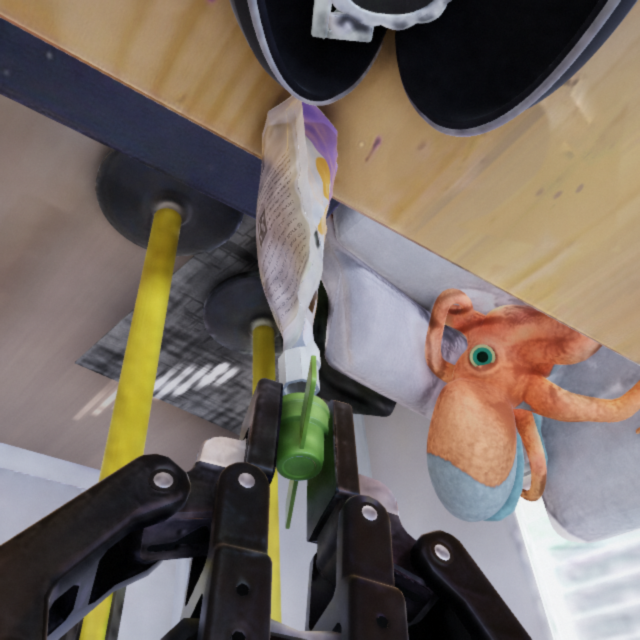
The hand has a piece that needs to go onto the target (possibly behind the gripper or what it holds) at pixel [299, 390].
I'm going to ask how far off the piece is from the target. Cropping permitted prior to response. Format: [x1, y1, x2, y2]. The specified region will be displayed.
[230, 370, 370, 510]
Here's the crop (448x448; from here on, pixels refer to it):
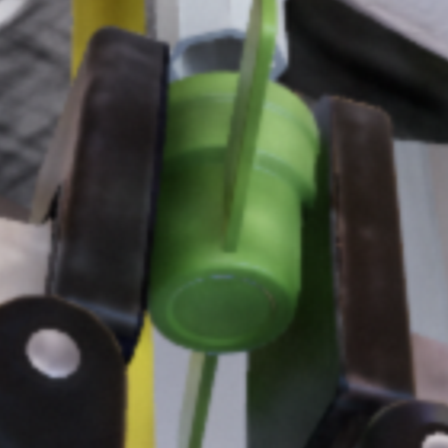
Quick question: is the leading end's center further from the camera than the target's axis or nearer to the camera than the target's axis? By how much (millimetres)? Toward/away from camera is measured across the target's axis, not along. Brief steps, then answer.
Leading end at (221, 136), target at (223, 65)
Gap along the axis ≈ 7.5 mm
Pushed straight on, it lands at (217, 68)
Its miss has a component of 2.5 px further from the camera
Scale that way ≈ 5.77 px/mm
Offset = 2.5 / 5.77 = 0.4 mm
Answer: 0.4 mm further
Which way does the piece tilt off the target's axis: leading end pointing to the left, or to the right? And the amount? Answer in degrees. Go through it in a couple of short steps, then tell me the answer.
Leading end at (221, 136)
20 mm back along its center line: (223, 313)
If it were straight, that would be at (233, 334)
The difference has a component of 8.7 px to the left
At about 11.62 px/mm, that's 8.7 / 11.62 = 0.7 mm
Its back end leans asin(0.7 / 20) = 2° that way, so its leading end points to the right
Answer: 2° right
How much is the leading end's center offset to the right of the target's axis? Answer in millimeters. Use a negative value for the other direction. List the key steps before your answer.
Leading end at (221, 136), target at (223, 65)
Gap along the axis ≈ 7.5 mm
Pushed straight on, it lands at (217, 68)
Its miss has a component of 6.4 px to the left
Scale that way ≈ 10.41 px/mm
Offset = 6.4 / 10.41 = 0.6 mm
Answer: -0.6
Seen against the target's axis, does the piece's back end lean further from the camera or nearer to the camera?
Nearer
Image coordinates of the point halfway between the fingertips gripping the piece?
(210, 139)
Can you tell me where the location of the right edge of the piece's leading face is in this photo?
(318, 132)
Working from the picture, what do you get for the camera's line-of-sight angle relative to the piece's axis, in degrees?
49
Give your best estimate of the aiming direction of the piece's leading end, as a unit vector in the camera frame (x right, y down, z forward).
[-0.04, -0.64, 0.77]
